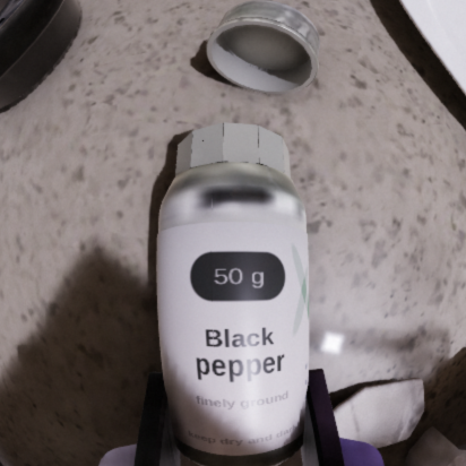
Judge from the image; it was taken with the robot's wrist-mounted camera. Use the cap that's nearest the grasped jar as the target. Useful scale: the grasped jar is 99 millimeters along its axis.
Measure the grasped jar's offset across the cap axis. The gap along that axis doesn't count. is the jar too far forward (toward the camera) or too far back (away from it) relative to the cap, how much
too far back, 4.5 mm
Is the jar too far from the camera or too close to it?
Too far from the camera, by 4.5 mm.
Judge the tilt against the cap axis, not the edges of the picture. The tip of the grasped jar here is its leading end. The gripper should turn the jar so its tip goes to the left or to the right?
So the tip goes to the right.
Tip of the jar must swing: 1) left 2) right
2
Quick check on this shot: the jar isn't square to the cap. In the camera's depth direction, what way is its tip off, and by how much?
Away from the camera, 7°
